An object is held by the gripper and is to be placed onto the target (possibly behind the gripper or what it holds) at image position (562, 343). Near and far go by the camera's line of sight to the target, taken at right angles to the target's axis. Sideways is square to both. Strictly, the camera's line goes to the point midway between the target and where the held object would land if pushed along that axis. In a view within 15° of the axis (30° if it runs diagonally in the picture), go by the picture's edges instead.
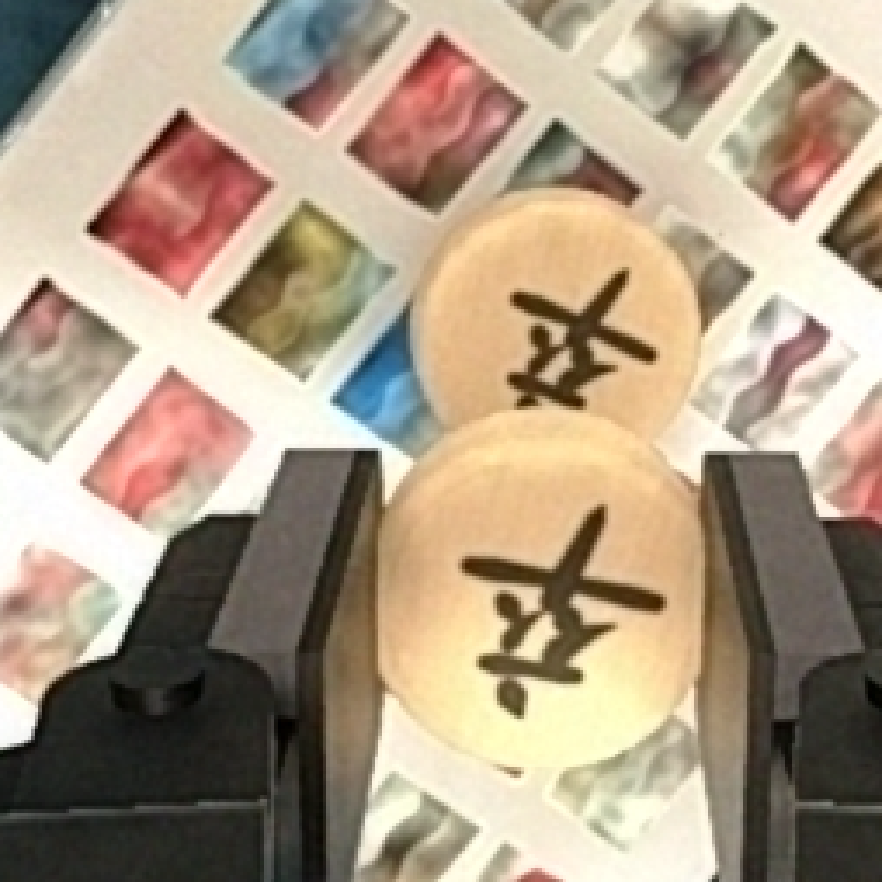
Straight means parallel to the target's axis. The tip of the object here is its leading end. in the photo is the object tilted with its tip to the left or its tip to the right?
right

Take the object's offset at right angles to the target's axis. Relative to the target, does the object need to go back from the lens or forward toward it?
Forward toward the lens, 7.7 mm.

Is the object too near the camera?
No

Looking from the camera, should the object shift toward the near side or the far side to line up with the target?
Near side

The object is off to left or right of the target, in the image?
Left

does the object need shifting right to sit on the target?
yes

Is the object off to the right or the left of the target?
It's off to the left.
